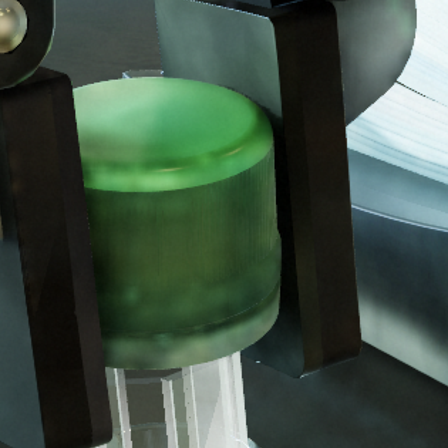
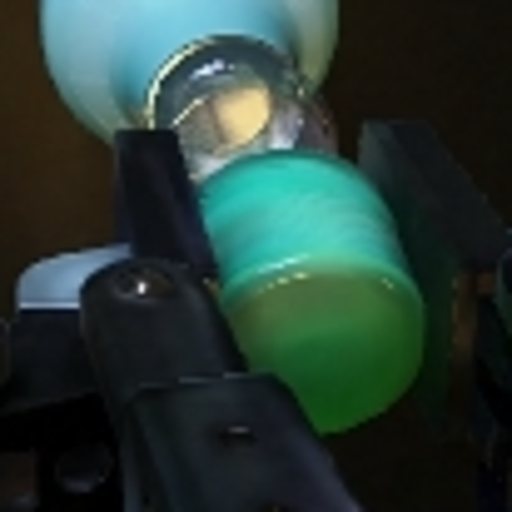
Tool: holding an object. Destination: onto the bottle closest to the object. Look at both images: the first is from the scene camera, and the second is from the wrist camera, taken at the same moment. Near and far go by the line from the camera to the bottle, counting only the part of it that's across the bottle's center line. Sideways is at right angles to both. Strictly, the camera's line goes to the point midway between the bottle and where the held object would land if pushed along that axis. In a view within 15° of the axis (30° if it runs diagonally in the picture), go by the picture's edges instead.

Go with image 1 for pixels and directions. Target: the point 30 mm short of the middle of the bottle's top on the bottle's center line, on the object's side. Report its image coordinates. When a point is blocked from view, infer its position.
[108, 58]
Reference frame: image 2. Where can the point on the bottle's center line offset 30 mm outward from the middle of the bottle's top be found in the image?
[319, 347]
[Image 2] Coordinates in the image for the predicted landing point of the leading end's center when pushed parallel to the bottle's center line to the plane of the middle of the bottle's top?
[271, 224]
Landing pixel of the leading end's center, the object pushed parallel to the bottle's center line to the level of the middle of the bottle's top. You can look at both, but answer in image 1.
[154, 349]
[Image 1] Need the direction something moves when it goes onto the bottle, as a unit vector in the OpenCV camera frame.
[0.11, 0.92, 0.37]
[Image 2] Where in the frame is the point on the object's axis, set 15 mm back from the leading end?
[303, 321]
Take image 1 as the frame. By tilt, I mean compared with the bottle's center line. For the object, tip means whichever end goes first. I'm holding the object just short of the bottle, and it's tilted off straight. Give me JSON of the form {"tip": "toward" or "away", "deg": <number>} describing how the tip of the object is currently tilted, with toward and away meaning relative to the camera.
{"tip": "away", "deg": 6.5}
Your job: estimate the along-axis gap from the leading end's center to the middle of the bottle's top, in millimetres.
4
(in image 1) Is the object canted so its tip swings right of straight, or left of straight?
Left
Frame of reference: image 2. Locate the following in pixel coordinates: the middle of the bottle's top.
[264, 212]
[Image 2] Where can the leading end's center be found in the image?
[277, 240]
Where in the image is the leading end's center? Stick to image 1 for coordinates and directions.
[150, 310]
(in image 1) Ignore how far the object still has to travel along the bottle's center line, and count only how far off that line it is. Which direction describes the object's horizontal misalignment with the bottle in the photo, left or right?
Right
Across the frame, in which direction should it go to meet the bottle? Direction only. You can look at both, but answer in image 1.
left
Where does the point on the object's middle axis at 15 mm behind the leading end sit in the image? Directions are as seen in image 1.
[146, 172]
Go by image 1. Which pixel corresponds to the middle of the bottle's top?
[138, 347]
